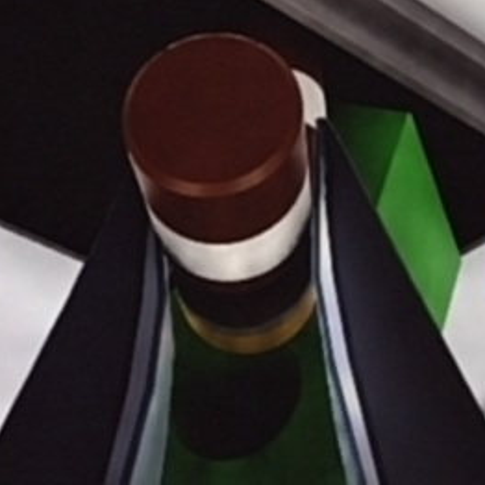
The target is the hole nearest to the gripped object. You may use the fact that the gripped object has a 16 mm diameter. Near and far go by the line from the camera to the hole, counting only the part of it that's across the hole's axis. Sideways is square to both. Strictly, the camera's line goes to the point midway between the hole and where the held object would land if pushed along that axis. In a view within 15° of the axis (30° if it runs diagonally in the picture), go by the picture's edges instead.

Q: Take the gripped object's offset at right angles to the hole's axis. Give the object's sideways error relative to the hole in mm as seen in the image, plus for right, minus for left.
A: +8 mm
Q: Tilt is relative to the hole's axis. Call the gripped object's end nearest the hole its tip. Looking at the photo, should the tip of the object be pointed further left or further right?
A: It should be pointed further right.
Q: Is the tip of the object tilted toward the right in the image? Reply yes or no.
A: no
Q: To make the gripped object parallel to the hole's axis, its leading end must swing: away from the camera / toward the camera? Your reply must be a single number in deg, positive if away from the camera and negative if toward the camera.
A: -15
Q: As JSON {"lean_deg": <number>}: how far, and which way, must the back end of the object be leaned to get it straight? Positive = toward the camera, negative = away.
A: {"lean_deg": -15}
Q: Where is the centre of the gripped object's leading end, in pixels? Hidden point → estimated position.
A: x=248, y=283
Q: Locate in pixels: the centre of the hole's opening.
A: x=231, y=385
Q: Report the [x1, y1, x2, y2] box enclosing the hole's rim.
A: [163, 317, 300, 459]
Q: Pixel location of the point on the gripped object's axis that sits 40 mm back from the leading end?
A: x=214, y=120
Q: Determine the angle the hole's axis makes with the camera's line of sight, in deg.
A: 31°
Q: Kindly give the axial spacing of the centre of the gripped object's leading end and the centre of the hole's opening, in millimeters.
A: 23 mm
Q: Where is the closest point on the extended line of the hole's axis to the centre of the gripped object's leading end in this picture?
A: x=171, y=296
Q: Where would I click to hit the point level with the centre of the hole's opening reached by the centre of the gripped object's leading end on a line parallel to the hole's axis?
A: x=301, y=374
